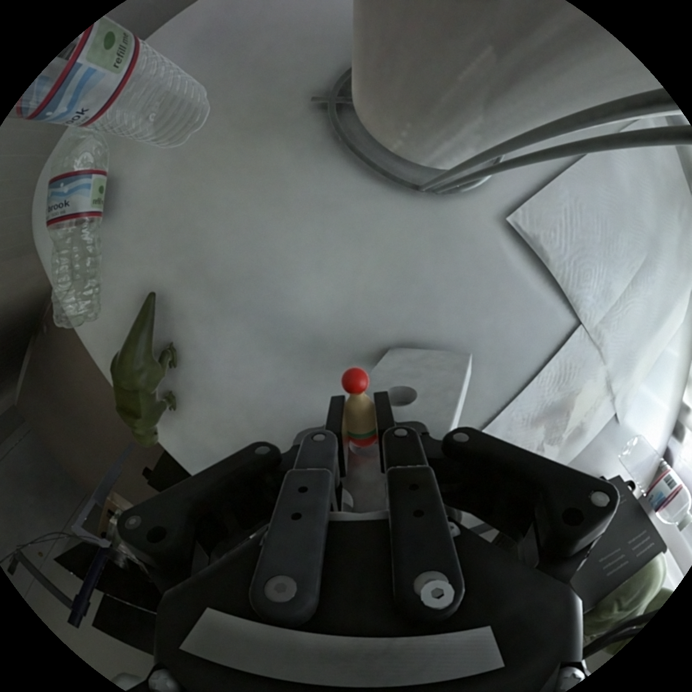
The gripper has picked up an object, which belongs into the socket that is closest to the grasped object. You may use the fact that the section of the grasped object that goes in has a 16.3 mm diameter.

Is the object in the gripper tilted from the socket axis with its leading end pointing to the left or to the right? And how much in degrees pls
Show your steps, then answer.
Leading end at (364, 439)
30 mm back along its center line: (356, 389)
If it were straight, that would be at (355, 388)
The difference has a component of 0.6 px to the right
At about 2.34 px/mm, that's 0.6 / 2.34 = 0.3 mm
Its back end leans asin(0.3 / 30) = 1° that way, so its leading end points to the left
Final answer: 1° left

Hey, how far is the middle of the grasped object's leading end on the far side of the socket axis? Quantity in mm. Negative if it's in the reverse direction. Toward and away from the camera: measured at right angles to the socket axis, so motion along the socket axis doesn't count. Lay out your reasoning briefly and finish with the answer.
Leading end at (364, 439), socket at (370, 441)
Gap along the axis ≈ 0.8 mm
Pushed straight in, it lands at (364, 440)
Its miss has a component of 2.2 px further from the camera
Scale that way ≈ 1.38 px/mm
Offset = 2.2 / 1.38 = 1.6 mm
Final answer: 1.6

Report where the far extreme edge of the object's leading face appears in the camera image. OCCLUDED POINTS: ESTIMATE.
(362, 430)

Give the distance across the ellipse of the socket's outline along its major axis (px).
43

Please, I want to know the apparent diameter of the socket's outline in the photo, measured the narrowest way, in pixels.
29

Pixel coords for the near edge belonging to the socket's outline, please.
(373, 456)

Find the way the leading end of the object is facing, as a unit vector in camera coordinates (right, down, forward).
[0.15, 0.90, 0.41]

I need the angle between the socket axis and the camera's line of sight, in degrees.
47

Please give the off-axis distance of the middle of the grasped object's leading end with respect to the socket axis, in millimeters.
3.3
